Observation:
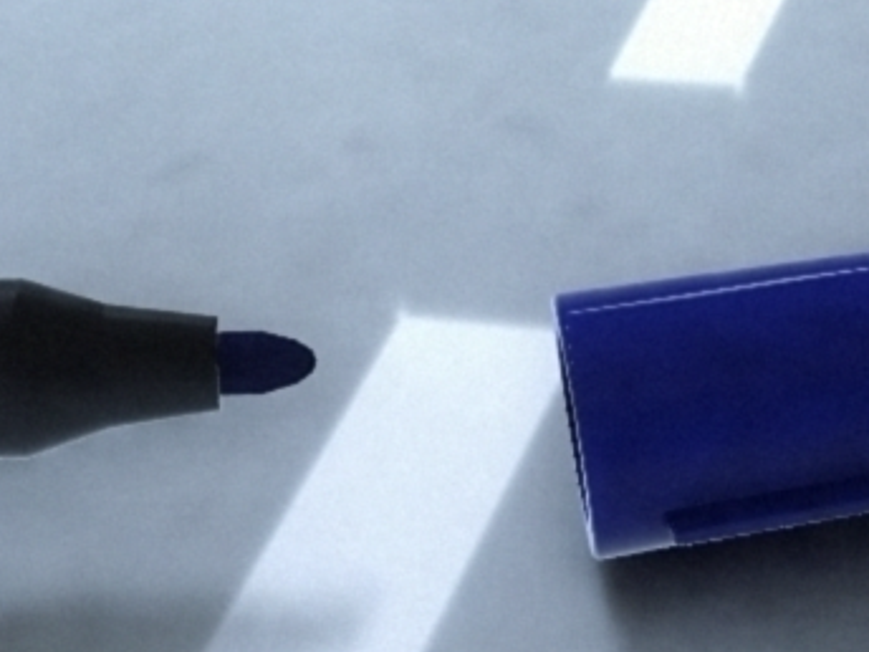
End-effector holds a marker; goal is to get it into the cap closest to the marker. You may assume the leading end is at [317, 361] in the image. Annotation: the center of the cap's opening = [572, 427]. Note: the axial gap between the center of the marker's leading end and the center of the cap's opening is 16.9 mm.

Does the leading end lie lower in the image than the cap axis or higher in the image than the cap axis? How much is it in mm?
7.5 mm higher
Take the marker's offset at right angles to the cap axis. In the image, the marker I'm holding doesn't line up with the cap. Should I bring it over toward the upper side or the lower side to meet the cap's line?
lower
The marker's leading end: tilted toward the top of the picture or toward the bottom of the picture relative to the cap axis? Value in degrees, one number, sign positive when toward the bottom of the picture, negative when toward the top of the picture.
8
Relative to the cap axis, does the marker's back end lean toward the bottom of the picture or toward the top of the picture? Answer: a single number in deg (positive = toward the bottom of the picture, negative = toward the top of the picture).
-8
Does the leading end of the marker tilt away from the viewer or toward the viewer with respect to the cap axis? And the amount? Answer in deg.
1 degree away
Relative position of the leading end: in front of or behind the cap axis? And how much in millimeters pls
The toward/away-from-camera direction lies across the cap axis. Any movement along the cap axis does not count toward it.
Hard to tell from this view: probably between 3.0 mm in front and 15.0 mm behind. I'd look again from closer, or from another side.
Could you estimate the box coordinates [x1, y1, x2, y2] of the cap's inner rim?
[556, 329, 588, 523]
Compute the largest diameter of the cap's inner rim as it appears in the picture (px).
196
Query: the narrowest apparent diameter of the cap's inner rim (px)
8
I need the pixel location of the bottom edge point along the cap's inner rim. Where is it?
[588, 524]
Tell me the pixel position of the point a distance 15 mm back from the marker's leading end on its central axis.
[108, 366]
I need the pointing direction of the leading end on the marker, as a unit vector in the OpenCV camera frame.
[1.00, -0.02, -0.07]
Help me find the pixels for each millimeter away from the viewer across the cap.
0.6
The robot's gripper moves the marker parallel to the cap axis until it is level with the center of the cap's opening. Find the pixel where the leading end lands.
[553, 321]
